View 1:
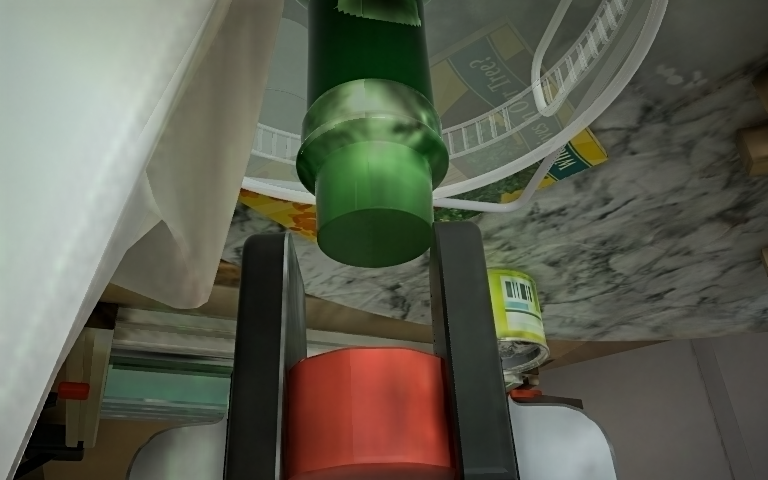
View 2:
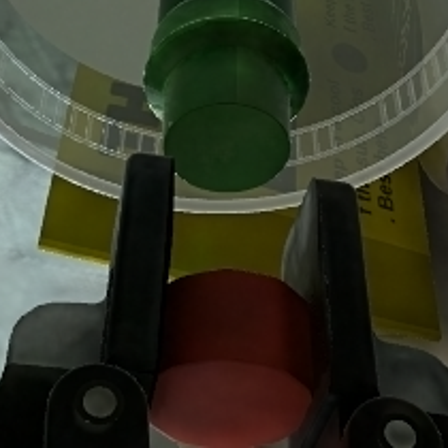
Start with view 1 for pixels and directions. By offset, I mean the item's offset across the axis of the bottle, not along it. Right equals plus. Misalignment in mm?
-2.0 mm
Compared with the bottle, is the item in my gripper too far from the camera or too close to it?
It's too close to the camera.
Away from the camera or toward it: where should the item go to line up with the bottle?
Away from it
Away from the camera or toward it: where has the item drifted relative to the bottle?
Toward it
